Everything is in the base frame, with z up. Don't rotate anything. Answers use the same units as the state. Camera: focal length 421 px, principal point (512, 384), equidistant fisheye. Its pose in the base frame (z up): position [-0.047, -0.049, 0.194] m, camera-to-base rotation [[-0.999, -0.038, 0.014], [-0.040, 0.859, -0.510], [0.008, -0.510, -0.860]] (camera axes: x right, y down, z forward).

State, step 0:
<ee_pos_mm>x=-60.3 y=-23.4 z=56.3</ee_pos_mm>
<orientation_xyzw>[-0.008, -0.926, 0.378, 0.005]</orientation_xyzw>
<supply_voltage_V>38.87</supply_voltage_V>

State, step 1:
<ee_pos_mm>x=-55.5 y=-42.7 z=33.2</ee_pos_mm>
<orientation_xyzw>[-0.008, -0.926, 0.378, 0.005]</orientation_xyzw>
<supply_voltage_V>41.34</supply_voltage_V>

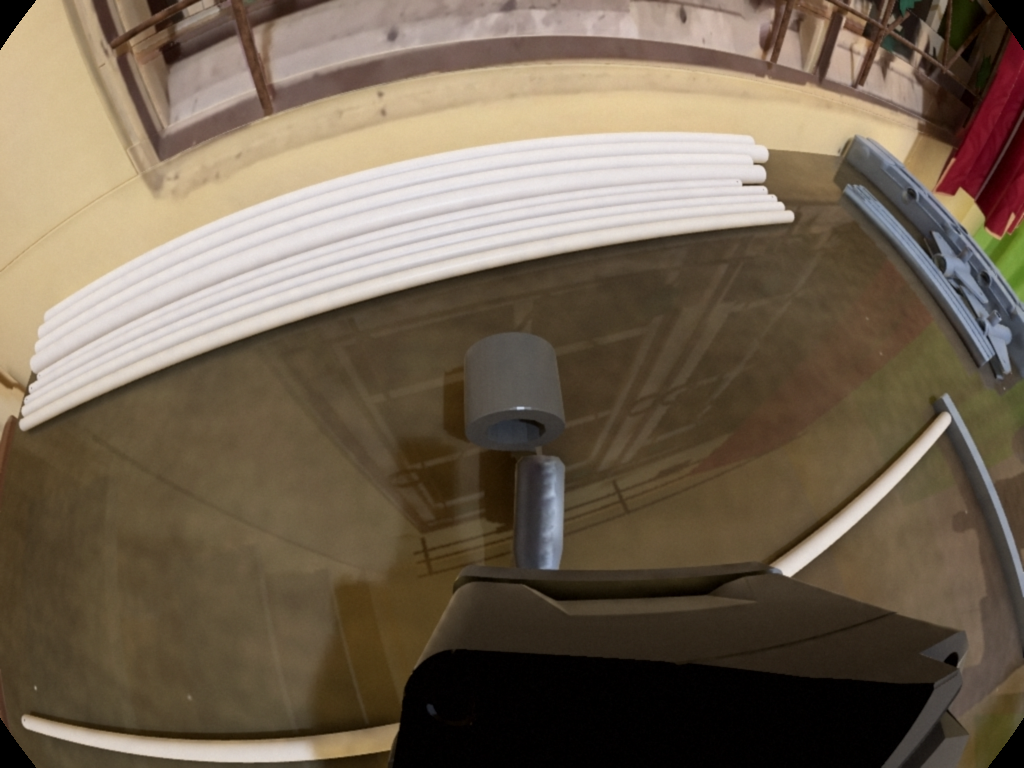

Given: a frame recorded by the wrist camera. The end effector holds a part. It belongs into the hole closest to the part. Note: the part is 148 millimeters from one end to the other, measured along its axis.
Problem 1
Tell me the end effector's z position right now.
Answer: 33.2 mm
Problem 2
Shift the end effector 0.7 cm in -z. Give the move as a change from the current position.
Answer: x=0.0 y=0.0 z=-7.0
